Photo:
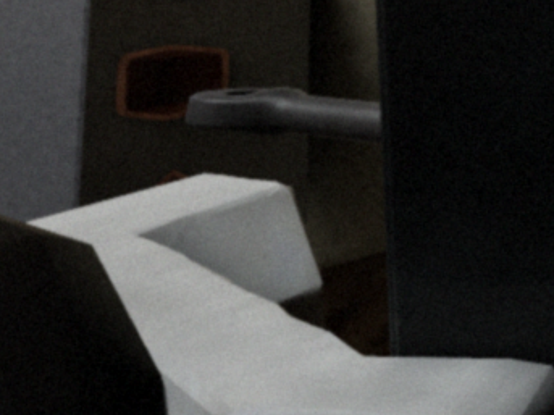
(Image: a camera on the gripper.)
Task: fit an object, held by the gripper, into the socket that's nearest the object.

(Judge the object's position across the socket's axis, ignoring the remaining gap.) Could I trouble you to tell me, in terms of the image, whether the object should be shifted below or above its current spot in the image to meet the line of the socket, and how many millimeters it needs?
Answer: Above, 5.4 mm
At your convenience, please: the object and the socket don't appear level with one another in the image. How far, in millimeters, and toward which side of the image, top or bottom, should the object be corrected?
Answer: Toward the top, 5.4 mm
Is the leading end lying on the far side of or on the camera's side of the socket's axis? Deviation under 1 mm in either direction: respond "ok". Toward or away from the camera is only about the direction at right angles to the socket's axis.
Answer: camera's side
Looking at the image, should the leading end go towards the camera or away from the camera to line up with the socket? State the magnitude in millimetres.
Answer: 5.3 mm away
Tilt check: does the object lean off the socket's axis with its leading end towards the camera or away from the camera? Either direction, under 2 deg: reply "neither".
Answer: away
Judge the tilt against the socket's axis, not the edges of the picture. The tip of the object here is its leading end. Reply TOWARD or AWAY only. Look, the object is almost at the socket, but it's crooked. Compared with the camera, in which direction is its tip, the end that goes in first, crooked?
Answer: AWAY
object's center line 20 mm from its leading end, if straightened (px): (313, 93)
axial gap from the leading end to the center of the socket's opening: 10.6 mm
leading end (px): (209, 104)
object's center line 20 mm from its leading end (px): (294, 110)
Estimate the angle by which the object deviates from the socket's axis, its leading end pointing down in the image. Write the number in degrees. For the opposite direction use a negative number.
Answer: -8
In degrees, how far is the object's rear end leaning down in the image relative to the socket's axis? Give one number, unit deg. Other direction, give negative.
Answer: 8
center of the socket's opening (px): (177, 81)
